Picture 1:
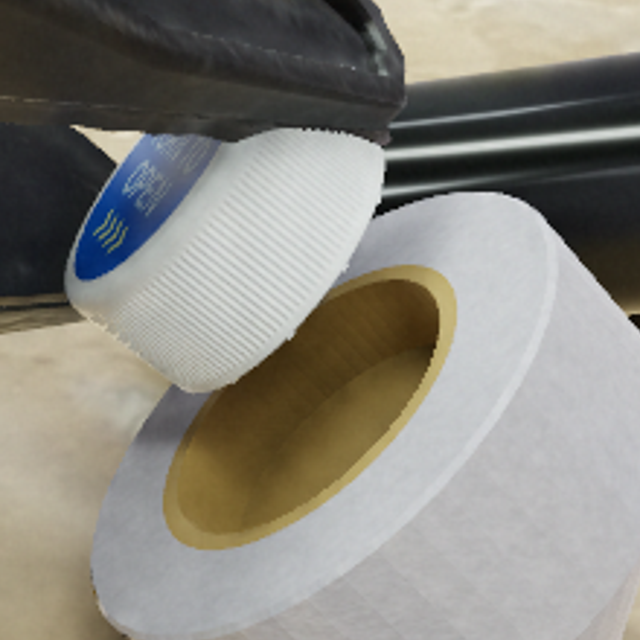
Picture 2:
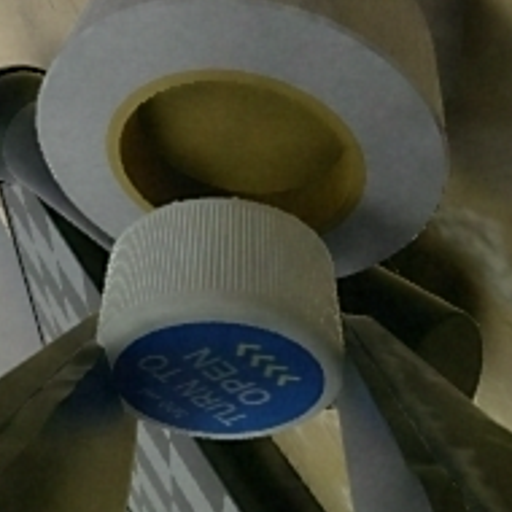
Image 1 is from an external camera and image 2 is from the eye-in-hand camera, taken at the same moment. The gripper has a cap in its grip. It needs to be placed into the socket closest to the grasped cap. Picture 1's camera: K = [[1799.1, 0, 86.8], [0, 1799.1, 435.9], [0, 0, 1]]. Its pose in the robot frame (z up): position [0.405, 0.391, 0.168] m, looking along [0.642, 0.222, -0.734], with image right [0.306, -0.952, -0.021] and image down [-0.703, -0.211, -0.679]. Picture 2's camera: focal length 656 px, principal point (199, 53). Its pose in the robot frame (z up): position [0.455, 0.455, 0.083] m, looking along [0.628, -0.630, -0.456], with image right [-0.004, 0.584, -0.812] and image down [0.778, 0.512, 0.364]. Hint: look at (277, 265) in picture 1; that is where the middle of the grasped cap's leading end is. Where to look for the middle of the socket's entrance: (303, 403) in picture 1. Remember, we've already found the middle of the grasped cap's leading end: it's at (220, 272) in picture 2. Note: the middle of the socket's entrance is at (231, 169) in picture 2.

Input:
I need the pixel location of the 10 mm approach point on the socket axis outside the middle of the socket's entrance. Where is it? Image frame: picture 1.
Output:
(235, 333)
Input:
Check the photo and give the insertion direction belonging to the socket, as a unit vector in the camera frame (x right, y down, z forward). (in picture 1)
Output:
[0.67, 0.64, 0.37]
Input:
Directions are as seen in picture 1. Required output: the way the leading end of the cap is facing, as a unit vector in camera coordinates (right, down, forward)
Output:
[0.78, 0.54, 0.32]
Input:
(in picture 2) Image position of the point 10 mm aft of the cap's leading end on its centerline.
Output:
(219, 340)
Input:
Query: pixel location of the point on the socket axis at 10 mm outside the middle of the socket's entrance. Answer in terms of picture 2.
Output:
(219, 230)
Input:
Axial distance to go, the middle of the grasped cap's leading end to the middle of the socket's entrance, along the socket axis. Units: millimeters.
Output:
8 mm
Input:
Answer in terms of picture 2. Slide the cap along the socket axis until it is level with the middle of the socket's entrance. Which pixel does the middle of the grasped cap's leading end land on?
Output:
(229, 222)
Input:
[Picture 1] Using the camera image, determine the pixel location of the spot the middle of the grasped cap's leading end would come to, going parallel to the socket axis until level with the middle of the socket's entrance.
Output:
(329, 321)
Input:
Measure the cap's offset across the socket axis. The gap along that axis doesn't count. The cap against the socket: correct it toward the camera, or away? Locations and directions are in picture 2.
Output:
toward the camera
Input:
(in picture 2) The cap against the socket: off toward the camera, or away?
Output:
away
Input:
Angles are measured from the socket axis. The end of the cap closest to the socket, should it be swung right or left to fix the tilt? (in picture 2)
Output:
It should be swung right.
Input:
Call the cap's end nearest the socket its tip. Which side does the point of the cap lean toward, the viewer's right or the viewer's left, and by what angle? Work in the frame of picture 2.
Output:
The viewer's left, 7.5°
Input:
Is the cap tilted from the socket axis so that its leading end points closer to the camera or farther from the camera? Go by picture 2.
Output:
farther
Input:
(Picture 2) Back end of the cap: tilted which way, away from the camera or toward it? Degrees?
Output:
Toward the camera, 4.3°
